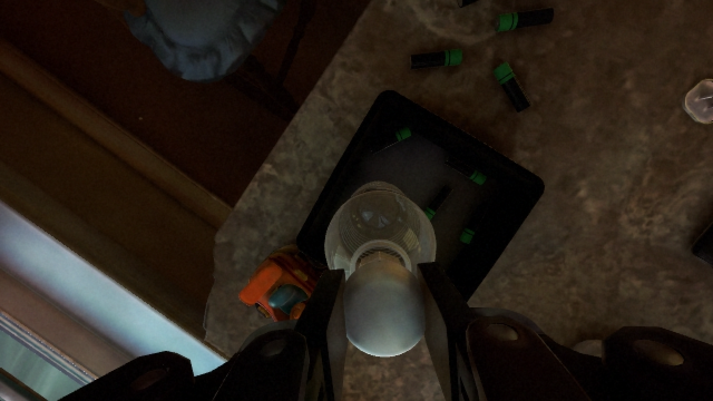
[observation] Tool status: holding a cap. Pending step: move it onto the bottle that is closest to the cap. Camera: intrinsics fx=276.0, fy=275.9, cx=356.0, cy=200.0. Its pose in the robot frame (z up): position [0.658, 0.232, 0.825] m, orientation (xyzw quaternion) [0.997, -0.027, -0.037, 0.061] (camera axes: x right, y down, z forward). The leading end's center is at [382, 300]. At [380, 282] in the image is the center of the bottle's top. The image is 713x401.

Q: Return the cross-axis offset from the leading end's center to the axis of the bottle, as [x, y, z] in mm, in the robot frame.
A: [-0.3, -3.0, 0.0]
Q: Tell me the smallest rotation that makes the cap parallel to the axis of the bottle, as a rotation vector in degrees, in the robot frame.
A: [1, -1, 0]
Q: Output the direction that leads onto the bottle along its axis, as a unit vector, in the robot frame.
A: [0.00, 0.00, -1.00]
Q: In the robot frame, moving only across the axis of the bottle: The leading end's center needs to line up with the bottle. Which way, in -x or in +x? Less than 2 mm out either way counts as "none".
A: none
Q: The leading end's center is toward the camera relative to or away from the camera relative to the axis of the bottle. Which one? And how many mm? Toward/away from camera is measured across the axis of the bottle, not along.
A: 3 mm toward
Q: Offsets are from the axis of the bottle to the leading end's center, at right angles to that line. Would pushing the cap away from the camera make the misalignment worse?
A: No
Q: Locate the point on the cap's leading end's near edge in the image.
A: [380, 260]
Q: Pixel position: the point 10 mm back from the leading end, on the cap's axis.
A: [383, 316]
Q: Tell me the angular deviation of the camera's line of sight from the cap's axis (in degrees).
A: 26
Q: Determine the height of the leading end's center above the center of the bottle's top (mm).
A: 21
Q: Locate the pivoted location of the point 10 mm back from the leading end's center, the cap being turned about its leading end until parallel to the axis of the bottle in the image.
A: [383, 316]
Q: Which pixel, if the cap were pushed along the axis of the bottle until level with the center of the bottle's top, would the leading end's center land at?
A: [381, 275]
